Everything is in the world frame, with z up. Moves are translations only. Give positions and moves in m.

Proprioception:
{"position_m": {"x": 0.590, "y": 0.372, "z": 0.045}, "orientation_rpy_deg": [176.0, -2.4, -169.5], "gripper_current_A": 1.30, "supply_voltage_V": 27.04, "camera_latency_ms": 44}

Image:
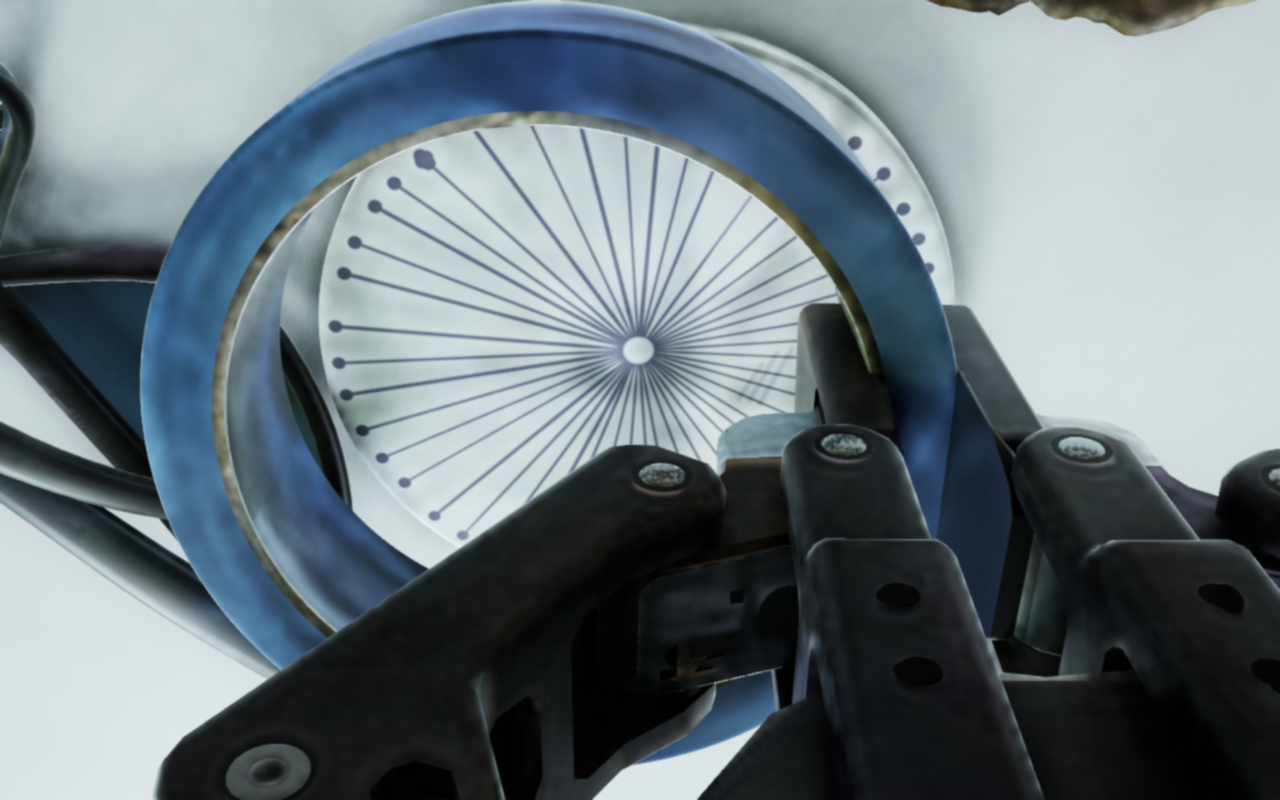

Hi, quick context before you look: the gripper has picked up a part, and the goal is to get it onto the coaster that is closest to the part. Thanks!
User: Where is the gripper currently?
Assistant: {"x": 0.590, "y": 0.372, "z": 0.045}
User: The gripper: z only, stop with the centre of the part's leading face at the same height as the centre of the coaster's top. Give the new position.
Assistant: {"x": 0.590, "y": 0.372, "z": 0.012}
